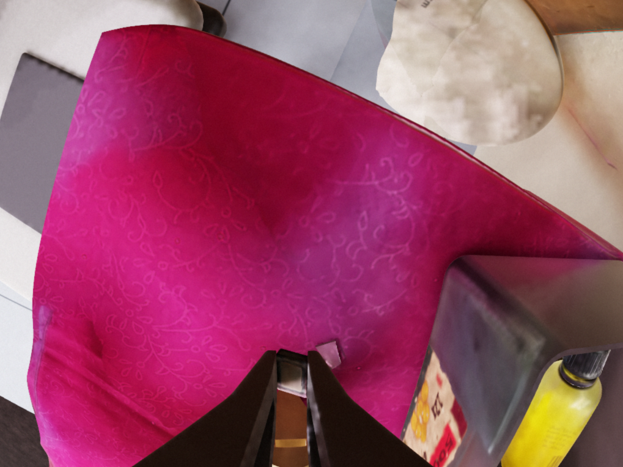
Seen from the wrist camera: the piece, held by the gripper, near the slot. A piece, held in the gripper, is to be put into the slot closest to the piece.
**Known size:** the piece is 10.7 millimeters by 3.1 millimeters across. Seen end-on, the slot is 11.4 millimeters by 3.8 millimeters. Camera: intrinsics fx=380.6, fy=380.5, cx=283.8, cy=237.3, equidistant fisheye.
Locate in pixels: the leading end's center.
(293, 391)
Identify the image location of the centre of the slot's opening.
(290, 443)
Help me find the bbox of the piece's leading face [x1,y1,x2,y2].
[276, 383, 310, 399]
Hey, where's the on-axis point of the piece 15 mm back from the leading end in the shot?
(293, 357)
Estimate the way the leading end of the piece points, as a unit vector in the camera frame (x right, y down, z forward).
[0.01, 0.92, 0.39]
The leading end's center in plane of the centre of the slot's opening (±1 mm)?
no
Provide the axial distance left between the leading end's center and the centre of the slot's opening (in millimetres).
29 mm
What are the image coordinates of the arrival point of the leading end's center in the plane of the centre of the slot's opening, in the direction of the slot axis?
(292, 446)
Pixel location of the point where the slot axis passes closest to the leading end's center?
(291, 387)
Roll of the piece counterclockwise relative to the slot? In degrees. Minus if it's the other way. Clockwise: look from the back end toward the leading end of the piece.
-28
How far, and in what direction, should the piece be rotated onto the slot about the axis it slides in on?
28 degrees counterclockwise
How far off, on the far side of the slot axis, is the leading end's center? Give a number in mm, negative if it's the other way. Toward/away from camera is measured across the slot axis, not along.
-2
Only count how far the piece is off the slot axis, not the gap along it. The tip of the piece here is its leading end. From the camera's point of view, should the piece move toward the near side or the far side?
Toward the far side.
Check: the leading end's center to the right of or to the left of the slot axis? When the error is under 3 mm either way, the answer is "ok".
ok
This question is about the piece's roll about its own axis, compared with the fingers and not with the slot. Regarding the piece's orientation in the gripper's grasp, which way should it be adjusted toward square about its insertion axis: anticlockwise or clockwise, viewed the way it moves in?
Anticlockwise
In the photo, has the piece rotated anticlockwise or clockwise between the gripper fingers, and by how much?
It has rotated 23° clockwise between the fingers.
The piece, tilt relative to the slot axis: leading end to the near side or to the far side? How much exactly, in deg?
far side, 4 degrees
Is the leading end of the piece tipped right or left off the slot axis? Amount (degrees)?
right, 1 degree
